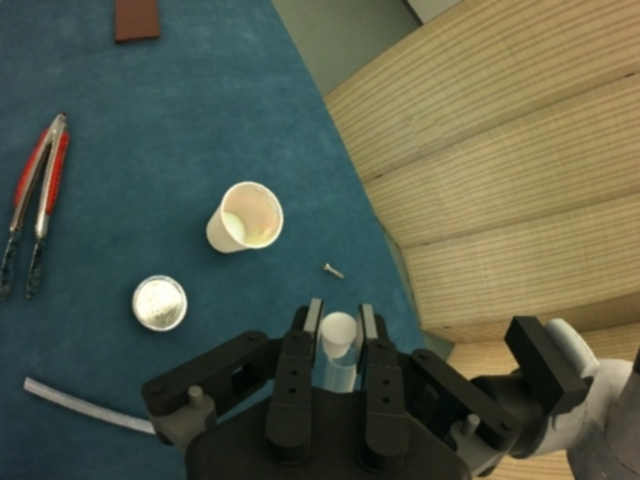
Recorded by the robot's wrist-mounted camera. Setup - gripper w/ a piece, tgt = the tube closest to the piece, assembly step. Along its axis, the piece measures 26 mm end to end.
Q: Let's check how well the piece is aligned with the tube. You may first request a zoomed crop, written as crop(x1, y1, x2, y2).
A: crop(270, 300, 370, 400)
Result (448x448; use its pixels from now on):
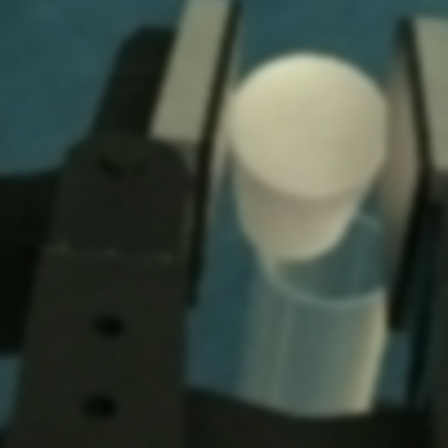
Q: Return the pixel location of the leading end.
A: [292, 213]
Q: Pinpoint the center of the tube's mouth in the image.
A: [331, 252]
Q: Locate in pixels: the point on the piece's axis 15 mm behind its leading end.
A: [302, 164]
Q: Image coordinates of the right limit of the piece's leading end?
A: [346, 222]
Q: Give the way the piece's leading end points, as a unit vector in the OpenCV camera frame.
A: [-0.05, 0.72, 0.69]
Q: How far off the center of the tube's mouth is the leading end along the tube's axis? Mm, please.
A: 6.1 mm
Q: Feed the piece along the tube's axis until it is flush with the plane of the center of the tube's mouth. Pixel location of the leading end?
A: [287, 244]
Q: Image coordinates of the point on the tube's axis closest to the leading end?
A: [336, 221]
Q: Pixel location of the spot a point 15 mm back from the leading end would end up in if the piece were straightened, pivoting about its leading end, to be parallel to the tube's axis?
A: [304, 131]
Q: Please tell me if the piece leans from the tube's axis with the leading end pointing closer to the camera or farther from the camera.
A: Farther
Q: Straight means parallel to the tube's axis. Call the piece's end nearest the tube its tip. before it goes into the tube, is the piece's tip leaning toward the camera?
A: no
